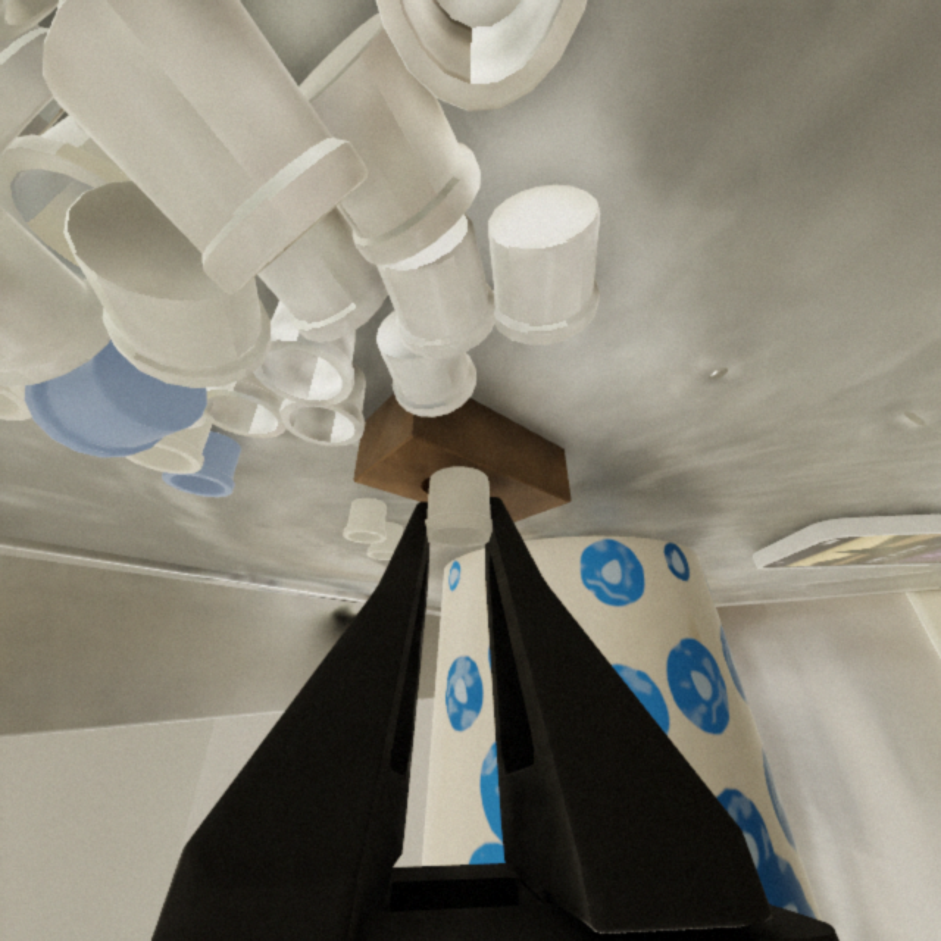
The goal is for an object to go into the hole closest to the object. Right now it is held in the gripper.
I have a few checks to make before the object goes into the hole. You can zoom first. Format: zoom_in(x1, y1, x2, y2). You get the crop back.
zoom_in(380, 400, 550, 570)
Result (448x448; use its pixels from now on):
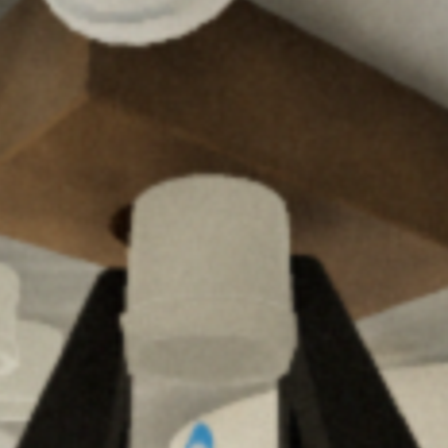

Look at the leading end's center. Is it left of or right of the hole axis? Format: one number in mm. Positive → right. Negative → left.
2.6

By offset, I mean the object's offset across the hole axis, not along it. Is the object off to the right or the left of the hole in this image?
The right

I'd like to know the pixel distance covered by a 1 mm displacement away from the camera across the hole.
3.6

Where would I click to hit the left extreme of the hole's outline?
(108, 227)

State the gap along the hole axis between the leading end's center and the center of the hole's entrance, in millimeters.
1.8 mm

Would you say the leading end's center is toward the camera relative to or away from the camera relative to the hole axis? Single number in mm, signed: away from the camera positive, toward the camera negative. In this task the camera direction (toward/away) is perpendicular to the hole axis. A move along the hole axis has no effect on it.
-9.0

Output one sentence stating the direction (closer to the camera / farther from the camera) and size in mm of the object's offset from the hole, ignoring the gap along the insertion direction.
The object is 9.0 mm closer to the camera.

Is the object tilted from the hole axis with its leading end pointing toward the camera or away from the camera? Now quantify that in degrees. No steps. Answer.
away, 0.1°

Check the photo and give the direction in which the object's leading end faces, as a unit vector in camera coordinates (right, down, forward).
[-0.01, -0.88, 0.47]

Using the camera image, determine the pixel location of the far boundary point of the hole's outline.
(186, 260)

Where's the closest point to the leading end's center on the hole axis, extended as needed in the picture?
(186, 243)

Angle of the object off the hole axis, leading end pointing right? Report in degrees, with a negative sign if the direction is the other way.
-0.6

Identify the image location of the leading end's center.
(209, 209)

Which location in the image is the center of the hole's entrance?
(186, 229)

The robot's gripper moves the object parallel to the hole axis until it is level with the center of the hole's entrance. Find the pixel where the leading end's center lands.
(210, 194)
